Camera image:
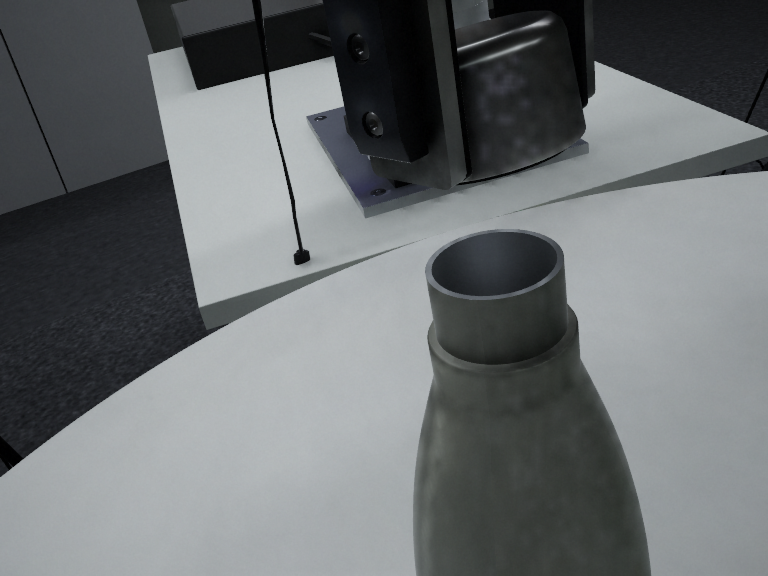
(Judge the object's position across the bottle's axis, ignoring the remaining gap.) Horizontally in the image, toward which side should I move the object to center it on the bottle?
The left.

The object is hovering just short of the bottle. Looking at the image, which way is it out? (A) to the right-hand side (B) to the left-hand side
A

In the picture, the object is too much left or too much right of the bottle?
Too much right

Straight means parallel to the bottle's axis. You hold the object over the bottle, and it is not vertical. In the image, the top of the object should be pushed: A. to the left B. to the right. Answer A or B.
B

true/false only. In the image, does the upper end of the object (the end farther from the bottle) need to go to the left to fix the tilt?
false

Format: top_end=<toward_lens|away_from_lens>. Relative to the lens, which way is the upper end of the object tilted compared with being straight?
top_end=away_from_lens

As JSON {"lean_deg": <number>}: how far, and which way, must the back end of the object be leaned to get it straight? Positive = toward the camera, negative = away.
{"lean_deg": 8}

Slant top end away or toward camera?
toward

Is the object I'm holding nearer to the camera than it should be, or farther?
It's farther than it should be.

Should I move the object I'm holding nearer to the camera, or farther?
I should move it nearer.

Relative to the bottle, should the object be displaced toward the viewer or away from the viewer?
Toward the viewer
